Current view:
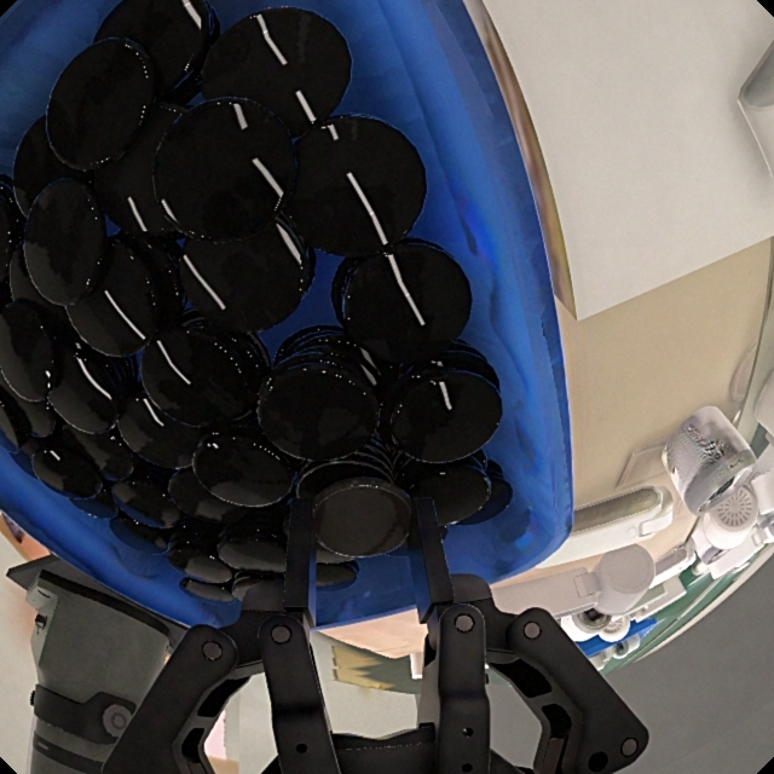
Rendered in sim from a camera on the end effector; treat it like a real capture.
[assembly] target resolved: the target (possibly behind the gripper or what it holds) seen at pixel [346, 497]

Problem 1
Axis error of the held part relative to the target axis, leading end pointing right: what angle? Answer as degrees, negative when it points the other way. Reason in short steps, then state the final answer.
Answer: Leading end at (362, 517)
10 mm back along its center line: (363, 538)
If it were straight, that would be at (364, 542)
The difference has a component of 0.3 px left
At about 3.09 px/mm, that's 0.3 / 3.09 = 0.1 mm
Its back end leans asin(0.1 / 10) = 1° that way, so its leading end points right
So: 1

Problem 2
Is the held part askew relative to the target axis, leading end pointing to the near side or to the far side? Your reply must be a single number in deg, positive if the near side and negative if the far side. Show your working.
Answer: If it were straight, the held part would be seen about 55° from end-on
It's seen about 44° from end-on
Its back end leans 55 - 44 = 11° to the near side, so its leading end points to the far side
So: -11

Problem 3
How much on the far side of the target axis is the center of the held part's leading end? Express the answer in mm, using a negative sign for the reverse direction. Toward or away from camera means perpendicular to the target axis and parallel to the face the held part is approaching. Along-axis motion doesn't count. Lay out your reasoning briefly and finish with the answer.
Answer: Leading end at (362, 517), target at (346, 497)
Gap along the axis ≈ 9.5 mm
Pushed straight on, it lands at (360, 496)
Its miss has a component of 0.6 px to the near side
Scale that way ≈ 1.68 px/mm
Offset = 0.6 / 1.68 = 0.4 mm
So: -0.4
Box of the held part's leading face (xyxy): [309, 476, 414, 551]
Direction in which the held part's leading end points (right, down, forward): [-0.10, -0.40, 0.91]
